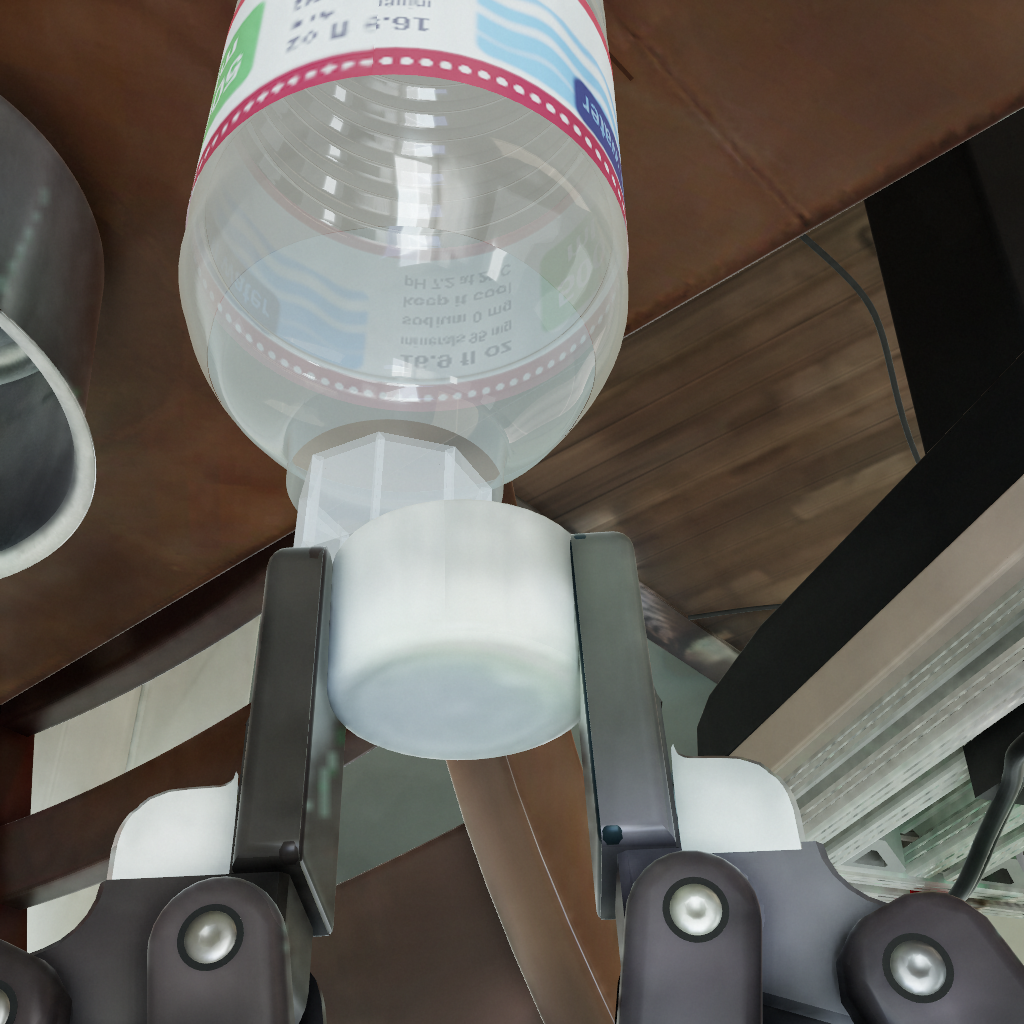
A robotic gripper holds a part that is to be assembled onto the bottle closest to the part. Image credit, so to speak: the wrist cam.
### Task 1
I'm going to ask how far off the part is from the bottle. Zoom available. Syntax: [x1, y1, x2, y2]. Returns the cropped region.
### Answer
[190, 260, 740, 810]
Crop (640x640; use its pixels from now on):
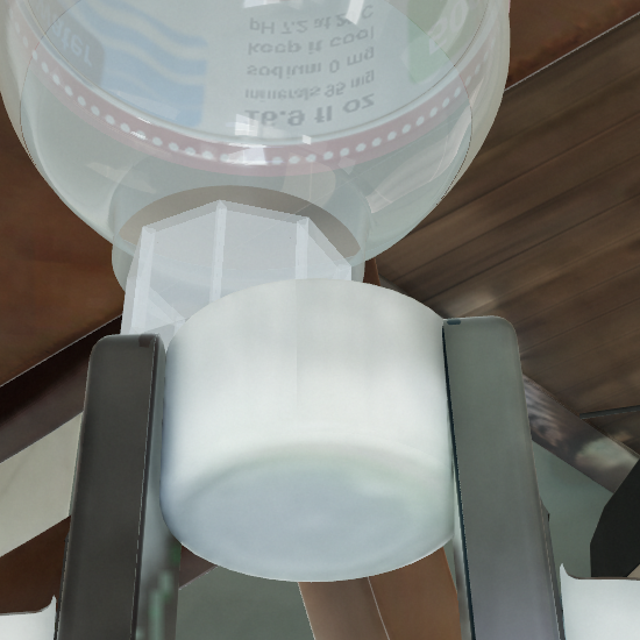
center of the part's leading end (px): [315, 368]
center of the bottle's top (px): [231, 370]
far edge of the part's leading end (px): [308, 447]
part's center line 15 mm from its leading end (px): [316, 500]
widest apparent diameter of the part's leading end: 300 px
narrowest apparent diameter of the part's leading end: 170 px
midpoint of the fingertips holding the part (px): [315, 374]
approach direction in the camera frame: [-0.01, -0.80, 0.59]
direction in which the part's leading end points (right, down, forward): [-0.03, -0.79, 0.61]
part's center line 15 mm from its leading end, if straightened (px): [312, 502]
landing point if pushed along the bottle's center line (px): [315, 341]
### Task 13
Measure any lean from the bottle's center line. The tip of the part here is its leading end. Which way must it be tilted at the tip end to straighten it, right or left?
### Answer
right
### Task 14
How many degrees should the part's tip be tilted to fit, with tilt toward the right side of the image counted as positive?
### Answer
1.5°
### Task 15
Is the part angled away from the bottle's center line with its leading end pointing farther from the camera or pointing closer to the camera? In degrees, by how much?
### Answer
farther, 1.1°
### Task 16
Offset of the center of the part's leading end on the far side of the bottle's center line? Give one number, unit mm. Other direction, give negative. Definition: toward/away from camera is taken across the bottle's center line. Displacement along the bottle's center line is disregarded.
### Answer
-6
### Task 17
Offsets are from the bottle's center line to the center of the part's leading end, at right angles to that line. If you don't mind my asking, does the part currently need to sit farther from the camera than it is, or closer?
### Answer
farther
